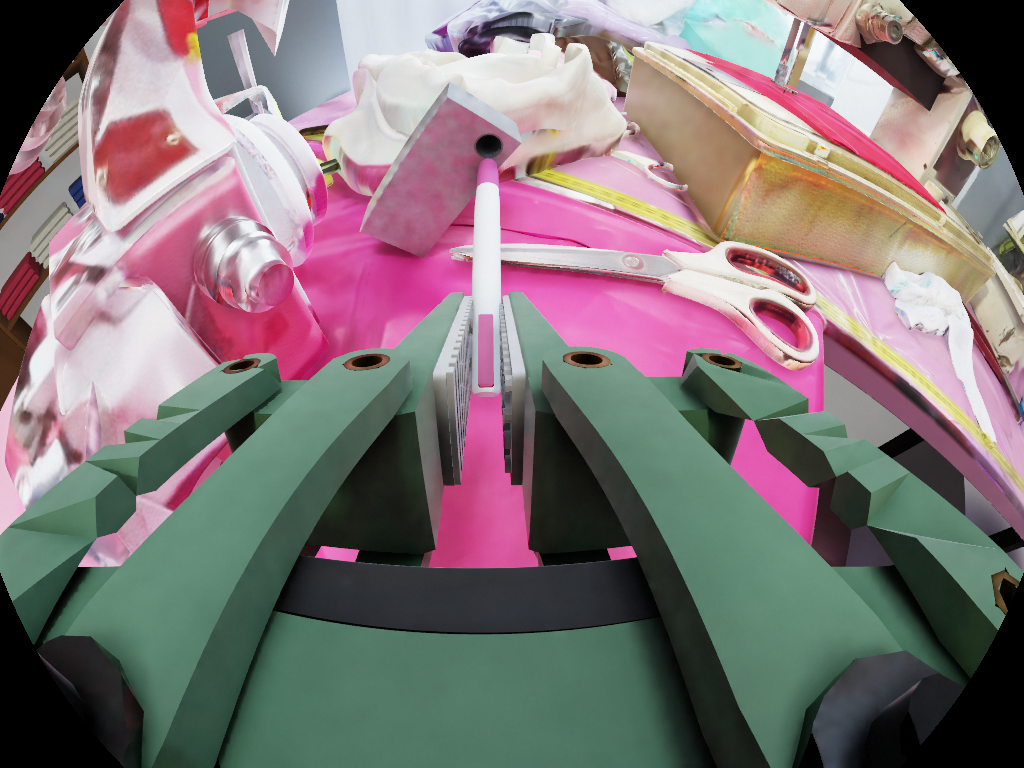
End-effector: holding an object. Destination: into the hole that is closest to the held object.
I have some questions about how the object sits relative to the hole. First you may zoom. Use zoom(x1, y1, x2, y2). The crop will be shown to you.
zoom(430, 100, 540, 210)
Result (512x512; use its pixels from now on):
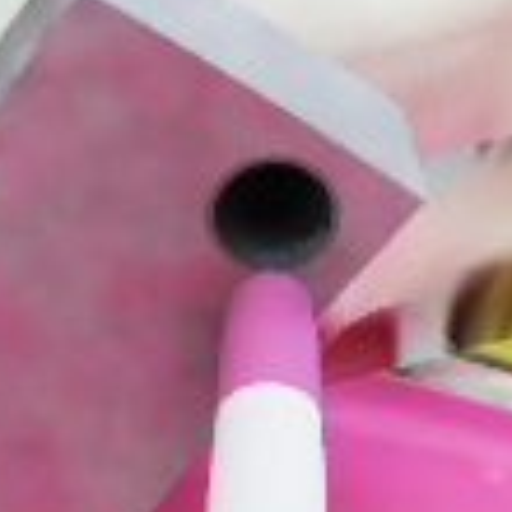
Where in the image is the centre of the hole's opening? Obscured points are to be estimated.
[273, 214]
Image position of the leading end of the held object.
[270, 288]
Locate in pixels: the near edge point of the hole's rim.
[267, 163]
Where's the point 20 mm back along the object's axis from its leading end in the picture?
[267, 445]
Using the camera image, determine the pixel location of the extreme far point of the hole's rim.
[278, 264]
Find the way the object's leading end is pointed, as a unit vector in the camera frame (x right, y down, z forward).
[-0.02, -0.96, 0.26]
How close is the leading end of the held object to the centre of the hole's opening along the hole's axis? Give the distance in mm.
0.6 mm
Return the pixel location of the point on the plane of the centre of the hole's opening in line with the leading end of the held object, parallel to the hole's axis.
[270, 285]
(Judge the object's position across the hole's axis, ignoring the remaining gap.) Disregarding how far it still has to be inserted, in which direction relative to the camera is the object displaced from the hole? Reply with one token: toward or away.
away
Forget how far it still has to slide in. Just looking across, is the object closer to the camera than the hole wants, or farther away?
farther away
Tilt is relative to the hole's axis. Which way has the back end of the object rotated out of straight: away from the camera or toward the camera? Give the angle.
Away from the camera, 14°
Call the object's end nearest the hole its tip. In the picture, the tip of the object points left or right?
right
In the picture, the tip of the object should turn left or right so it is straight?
left
